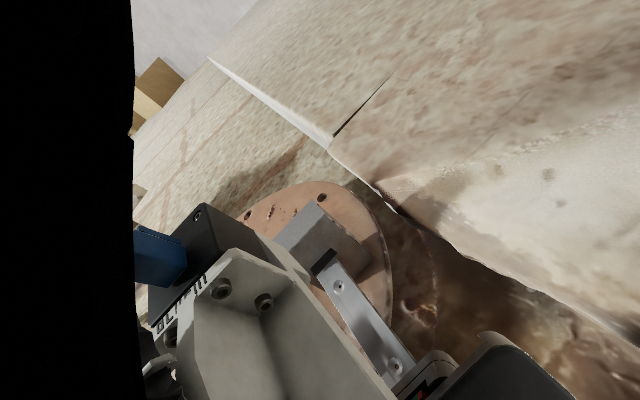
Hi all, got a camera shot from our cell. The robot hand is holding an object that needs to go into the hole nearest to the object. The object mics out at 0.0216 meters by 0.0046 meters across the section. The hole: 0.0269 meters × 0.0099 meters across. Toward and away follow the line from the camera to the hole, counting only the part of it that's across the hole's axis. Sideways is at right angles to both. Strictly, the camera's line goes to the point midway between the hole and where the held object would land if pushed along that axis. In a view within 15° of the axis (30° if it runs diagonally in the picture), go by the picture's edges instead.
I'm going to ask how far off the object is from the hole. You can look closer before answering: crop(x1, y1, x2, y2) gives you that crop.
crop(250, 200, 400, 350)
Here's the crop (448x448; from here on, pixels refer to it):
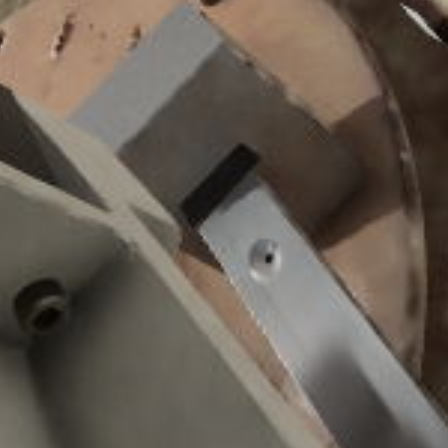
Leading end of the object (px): [228, 201]
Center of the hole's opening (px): [216, 185]
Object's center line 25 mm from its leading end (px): [276, 269]
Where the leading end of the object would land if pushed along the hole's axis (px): [223, 194]
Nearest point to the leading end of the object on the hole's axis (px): [221, 193]
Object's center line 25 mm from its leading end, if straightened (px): [273, 268]

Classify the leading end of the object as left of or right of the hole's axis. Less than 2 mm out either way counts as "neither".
neither

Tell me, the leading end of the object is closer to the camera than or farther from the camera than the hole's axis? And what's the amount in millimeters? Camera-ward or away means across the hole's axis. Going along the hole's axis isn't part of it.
4.5 mm farther

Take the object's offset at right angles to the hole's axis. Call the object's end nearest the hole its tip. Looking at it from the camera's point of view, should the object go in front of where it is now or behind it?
front

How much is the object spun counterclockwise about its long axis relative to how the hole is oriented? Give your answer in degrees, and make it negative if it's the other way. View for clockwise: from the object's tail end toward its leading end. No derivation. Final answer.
4

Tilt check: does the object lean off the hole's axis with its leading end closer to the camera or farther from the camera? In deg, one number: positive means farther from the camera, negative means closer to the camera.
-3
